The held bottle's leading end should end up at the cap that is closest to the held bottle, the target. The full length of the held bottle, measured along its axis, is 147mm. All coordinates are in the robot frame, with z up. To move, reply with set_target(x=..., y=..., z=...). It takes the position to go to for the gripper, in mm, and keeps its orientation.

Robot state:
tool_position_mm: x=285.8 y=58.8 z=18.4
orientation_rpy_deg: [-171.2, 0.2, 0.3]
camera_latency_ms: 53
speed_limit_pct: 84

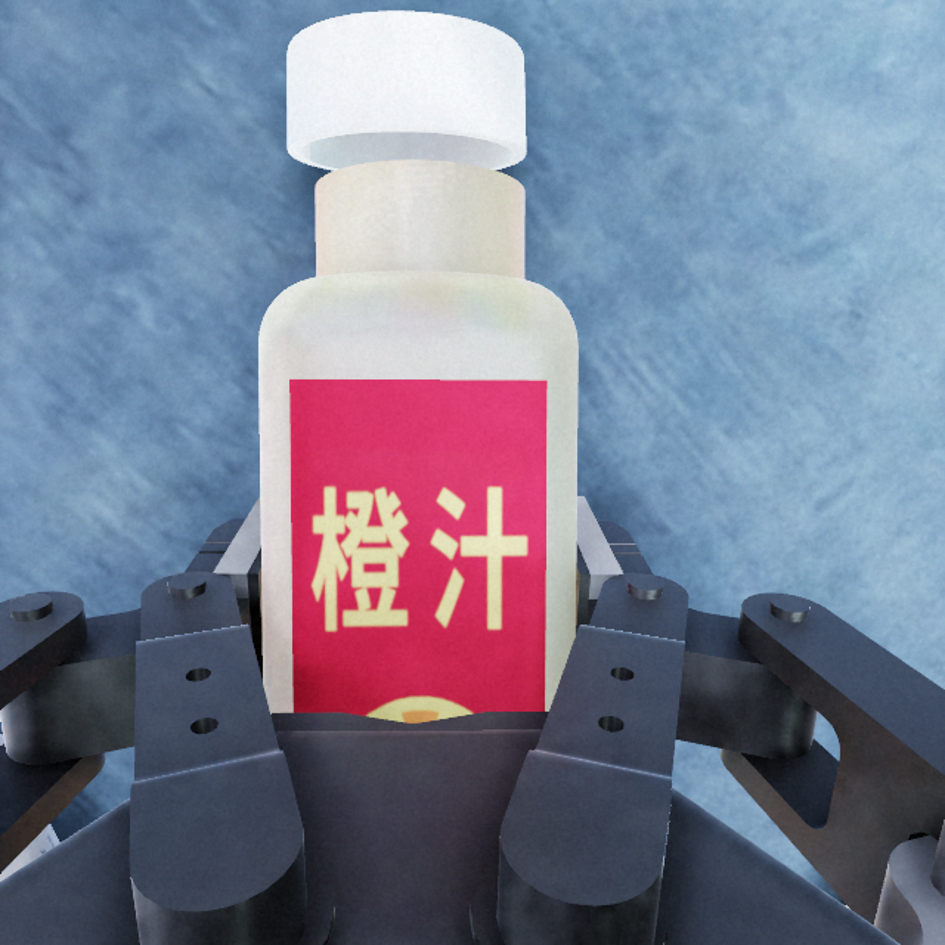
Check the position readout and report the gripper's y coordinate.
58.8
